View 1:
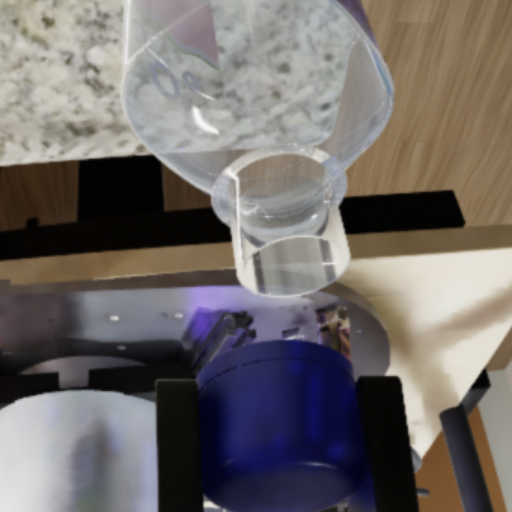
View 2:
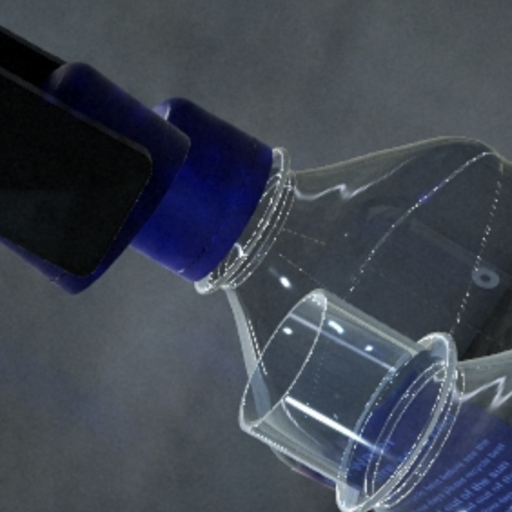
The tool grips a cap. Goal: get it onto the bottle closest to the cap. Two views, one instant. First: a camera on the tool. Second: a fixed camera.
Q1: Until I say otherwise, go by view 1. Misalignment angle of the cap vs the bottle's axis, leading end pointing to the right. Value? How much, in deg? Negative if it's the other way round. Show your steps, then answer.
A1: Leading end at (275, 384)
20 mm back along its center line: (284, 481)
If it were straight, that would be at (291, 485)
The difference has a component of 6.1 px to the left
At about 5.68 px/mm, that's 6.1 / 5.68 = 1.1 mm
Its rear end leans asin(1.1 / 20) = 3° that way, so its leading end points to the right
Answer: 3
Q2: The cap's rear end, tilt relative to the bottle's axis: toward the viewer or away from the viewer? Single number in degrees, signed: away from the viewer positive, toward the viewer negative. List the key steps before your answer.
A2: If it were straight, the cap would be seen about 66° from end-on
It's seen about 59° from end-on
Its rear end leans 66 - 59 = 7° toward the viewer, so its leading end points away from the viewer
Answer: -7
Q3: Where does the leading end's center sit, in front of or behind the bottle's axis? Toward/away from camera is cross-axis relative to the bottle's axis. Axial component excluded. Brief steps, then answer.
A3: View 1: leading end at (275, 384), bottle at (293, 266)
View 2: leading end at (130, 216), bottle at (283, 359)
Let g be the gap along the axis, d the offset away from view 1's camera, and s the offset to the right in view 1
s ≈ -7.8 mm
In view 1 it looks 21.2 mm out along the axis: 0.84 g + 0.55 d + 0.02 s = 21.2
In view 2 it looks -7.5 mm across the axis (down is positive): 1.0 d - 0.02 s = -7.5
Solving: g = 30.4 mm, d = -7.7 mm
Answer: In front
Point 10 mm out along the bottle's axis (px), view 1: (301, 305)
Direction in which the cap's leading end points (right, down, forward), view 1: [-0.08, -0.76, 0.64]
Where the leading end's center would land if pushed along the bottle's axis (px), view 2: (294, 311)
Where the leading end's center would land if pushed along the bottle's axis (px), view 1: (254, 253)
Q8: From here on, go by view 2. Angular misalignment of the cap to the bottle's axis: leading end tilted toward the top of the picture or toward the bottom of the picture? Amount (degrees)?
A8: Down, 7 degrees
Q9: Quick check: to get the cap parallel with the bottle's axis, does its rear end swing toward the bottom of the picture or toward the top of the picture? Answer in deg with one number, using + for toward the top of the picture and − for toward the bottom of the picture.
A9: -7
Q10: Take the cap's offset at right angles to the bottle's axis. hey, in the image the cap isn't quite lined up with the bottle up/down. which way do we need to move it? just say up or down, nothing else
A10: down
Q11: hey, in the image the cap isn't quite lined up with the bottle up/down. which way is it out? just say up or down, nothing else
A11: up
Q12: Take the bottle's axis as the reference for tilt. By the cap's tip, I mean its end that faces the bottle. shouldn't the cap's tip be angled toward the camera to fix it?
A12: no
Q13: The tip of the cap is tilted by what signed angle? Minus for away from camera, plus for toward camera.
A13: +3°
